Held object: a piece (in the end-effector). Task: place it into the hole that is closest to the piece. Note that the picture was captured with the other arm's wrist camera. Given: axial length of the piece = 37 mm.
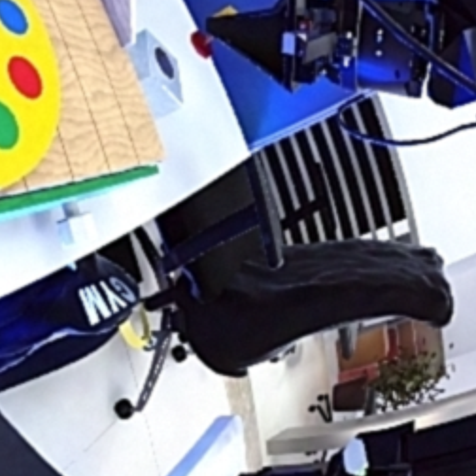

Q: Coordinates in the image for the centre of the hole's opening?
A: (164, 63)
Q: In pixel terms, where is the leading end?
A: (199, 46)
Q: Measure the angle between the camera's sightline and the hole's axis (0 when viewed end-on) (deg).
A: 69
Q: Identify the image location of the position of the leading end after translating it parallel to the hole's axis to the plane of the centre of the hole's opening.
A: (164, 66)
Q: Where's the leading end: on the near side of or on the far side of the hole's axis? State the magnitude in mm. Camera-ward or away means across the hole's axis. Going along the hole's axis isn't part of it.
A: Unclear from this view: somewhere between 6.0 mm to the near side and 12.0 mm to the far side. A closer look or another angle would help.
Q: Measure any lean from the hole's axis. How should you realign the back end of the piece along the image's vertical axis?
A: Tilt it down
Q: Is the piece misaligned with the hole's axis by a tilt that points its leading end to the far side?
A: Yes
